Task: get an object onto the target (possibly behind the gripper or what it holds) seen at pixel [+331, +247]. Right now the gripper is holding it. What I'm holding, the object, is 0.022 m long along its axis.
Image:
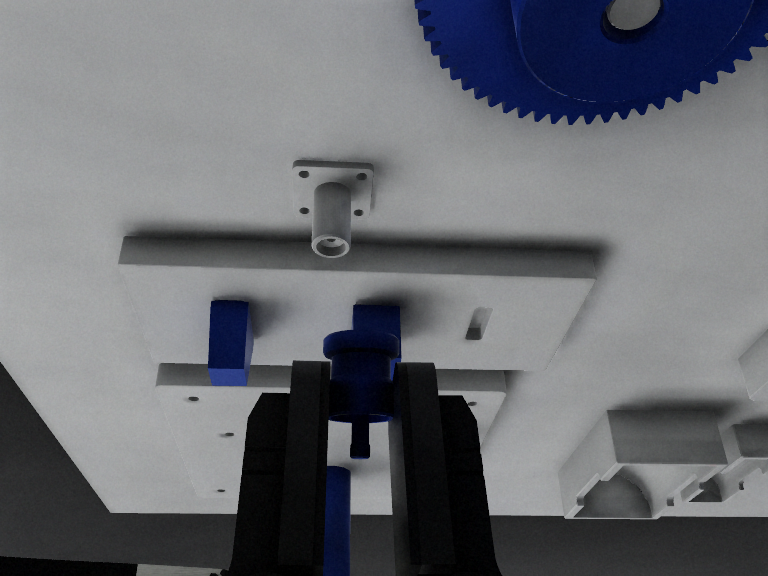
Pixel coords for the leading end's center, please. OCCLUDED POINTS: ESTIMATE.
[361, 338]
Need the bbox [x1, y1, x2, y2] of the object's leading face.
[323, 328, 399, 347]
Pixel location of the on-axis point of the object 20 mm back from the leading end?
[360, 444]
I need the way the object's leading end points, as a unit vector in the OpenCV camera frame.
[0.00, -0.95, 0.31]
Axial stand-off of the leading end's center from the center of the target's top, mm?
24.0 mm
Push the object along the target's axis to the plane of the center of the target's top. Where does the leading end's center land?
[361, 238]
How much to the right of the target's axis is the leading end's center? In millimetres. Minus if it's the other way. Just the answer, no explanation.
+6.3
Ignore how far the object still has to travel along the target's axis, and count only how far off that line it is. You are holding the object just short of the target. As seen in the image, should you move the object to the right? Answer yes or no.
No
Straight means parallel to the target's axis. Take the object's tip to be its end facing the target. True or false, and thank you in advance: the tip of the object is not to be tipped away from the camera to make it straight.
False
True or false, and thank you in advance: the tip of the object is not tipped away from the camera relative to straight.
True
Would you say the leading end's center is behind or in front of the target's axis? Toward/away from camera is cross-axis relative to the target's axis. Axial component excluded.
In front
